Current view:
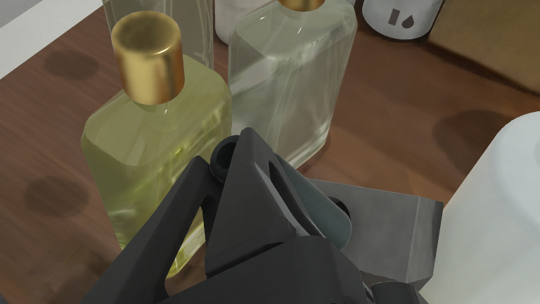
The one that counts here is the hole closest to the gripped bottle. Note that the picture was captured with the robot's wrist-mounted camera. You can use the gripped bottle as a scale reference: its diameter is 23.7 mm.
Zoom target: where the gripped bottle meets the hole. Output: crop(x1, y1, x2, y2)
crop(270, 170, 400, 300)
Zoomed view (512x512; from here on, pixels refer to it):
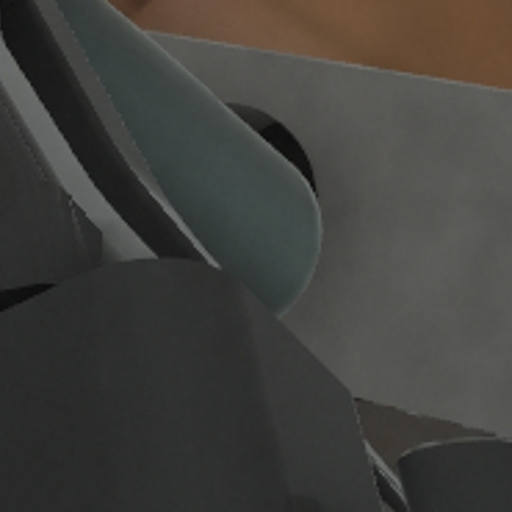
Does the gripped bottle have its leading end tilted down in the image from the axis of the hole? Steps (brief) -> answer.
Leading end at (234, 248)
10 mm back along its center line: (196, 218)
If it were straight, that would be at (198, 247)
The difference has a component of 28.8 px up in the image
At about 8.98 px/mm, that's 28.8 / 8.98 = 3.2 mm
Its rear end leans asin(3.2 / 10) = 19° that way, so its leading end points down in the image
Answer: yes
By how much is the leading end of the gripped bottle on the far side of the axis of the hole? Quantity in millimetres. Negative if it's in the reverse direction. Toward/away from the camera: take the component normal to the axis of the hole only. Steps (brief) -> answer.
Leading end at (234, 248), hole at (223, 205)
Gap along the axis ≈ 13.3 mm
Pushed straight in, it lands at (277, 248)
Its miss has a component of 55.7 px towards the camera
Scale that way ≈ 7.49 px/mm
Offset = 55.7 / 7.49 = 7.4 mm
Answer: -7.4
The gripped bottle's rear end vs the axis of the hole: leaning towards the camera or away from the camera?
away
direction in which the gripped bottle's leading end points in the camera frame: [0.52, 0.45, 0.73]
